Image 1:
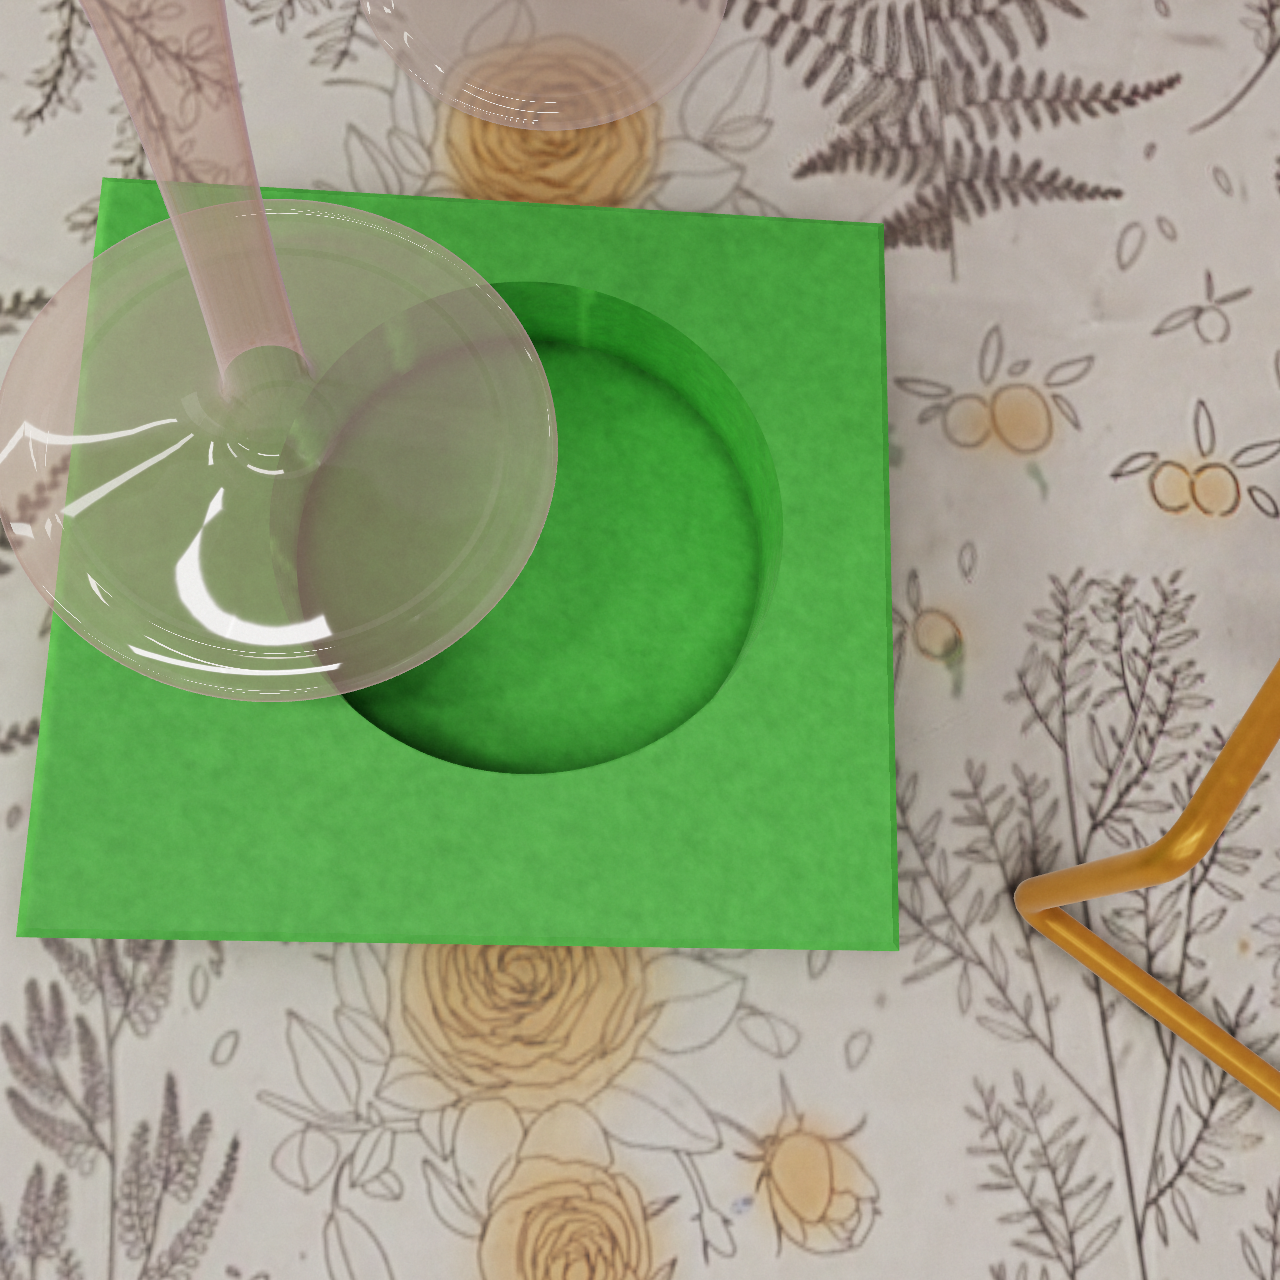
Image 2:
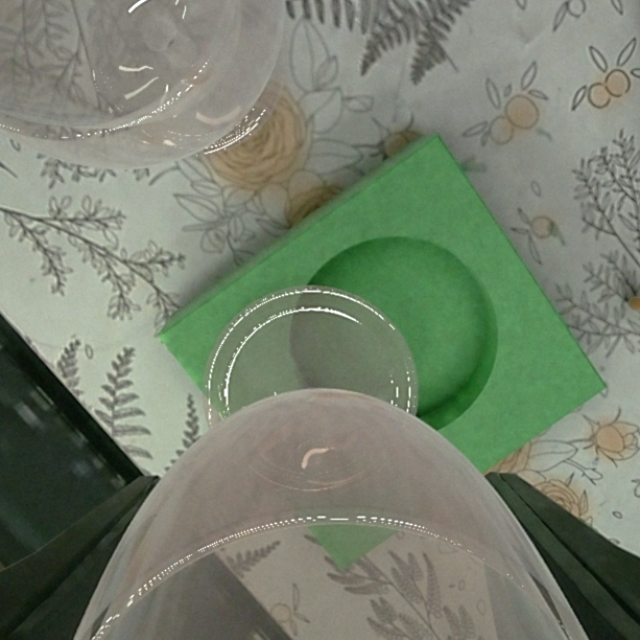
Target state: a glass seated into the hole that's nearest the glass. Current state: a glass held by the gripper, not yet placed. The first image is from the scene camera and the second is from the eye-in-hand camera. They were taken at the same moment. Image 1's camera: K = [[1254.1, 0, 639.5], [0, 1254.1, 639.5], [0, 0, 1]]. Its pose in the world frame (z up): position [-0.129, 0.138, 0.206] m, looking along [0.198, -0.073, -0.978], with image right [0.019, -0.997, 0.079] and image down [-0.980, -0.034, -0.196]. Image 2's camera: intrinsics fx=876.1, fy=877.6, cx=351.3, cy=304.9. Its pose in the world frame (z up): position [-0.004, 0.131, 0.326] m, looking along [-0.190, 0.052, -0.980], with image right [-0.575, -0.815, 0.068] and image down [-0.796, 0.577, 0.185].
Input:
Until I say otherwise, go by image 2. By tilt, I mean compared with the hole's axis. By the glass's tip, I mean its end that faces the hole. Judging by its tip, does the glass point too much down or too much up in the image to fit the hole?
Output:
down

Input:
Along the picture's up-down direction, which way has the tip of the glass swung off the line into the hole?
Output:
Downward

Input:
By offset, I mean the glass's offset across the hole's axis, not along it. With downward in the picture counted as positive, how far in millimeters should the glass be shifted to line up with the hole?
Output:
-13.9 mm

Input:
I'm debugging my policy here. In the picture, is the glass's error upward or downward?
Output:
Downward

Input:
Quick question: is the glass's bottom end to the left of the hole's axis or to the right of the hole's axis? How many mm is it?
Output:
28.6 mm left

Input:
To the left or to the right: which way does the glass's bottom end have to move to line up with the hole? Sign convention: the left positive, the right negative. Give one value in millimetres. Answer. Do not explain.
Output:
-28.6

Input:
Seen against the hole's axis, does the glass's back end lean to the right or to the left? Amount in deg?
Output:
1° left

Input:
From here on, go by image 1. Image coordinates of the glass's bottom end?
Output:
(285, 441)

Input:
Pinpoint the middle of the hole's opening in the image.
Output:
(530, 518)

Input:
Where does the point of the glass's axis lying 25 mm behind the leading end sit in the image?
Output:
(256, 340)

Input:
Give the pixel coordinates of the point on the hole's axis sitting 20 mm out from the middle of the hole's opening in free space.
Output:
(529, 471)

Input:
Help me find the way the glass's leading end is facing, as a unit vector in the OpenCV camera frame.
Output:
[-0.14, 0.29, 0.95]

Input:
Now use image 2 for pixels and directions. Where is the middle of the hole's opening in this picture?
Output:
(394, 341)

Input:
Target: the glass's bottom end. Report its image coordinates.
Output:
(311, 392)

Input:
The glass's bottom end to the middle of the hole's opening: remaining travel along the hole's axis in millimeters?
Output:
12.3 mm

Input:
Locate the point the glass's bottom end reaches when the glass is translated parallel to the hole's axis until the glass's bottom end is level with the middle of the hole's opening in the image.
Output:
(310, 382)

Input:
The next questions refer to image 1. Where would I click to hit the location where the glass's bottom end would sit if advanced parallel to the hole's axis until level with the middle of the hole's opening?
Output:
(303, 472)

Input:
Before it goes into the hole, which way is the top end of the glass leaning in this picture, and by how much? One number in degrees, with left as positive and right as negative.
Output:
-5°

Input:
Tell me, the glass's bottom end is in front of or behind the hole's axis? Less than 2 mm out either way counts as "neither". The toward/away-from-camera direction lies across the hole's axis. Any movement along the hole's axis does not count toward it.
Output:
behind

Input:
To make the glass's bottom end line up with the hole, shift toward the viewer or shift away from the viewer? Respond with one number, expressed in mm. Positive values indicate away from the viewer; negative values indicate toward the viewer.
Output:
-15.2
